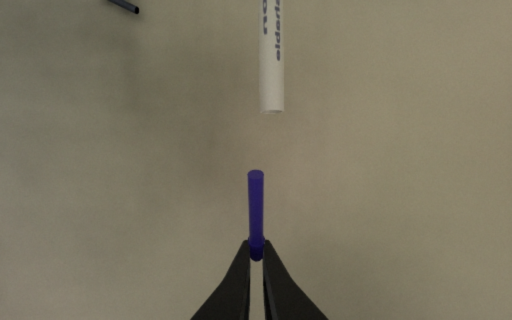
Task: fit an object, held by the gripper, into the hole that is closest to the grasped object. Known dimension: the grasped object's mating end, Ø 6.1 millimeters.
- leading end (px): (255, 174)
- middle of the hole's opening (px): (271, 111)
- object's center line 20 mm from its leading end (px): (256, 213)
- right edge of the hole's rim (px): (282, 111)
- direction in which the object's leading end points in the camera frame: [-0.01, -0.85, -0.53]
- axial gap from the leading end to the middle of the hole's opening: 21.6 mm
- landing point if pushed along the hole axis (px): (254, 113)
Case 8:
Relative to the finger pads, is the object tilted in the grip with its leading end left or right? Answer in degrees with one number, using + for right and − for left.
-1
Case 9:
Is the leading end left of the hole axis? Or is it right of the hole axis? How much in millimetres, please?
6.1 mm left
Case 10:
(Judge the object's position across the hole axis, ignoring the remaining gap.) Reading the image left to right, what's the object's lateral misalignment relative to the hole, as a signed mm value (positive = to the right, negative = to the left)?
-6.1 mm
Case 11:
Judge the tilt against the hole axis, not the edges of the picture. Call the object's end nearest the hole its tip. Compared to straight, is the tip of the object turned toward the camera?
Yes
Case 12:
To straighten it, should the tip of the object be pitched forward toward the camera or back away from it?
The tip should be pitched back away from the camera.
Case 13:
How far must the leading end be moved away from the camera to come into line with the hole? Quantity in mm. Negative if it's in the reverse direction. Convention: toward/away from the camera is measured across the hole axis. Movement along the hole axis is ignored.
-2.6
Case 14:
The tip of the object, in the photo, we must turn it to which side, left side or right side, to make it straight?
left
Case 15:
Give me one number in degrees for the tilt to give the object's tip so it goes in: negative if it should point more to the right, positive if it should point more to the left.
+2°
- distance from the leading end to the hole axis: 6.6 mm
